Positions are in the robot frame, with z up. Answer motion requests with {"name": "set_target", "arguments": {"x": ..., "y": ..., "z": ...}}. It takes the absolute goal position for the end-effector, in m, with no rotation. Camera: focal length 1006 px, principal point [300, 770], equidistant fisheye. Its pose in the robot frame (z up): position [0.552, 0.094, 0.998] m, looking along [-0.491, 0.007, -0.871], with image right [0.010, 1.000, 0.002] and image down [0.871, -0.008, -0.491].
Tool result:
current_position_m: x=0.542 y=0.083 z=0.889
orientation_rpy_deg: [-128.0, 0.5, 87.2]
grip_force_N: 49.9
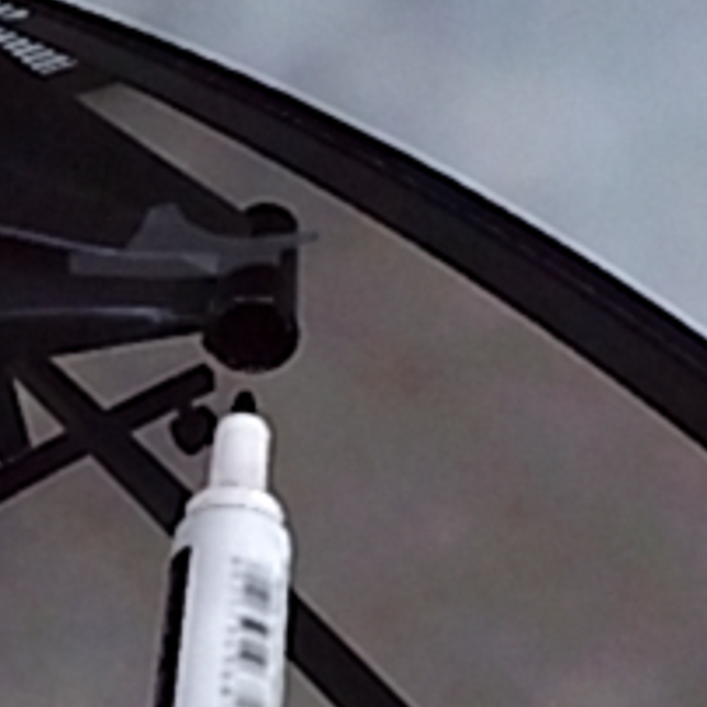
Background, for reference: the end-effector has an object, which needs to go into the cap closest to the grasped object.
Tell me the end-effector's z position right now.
0.889 m
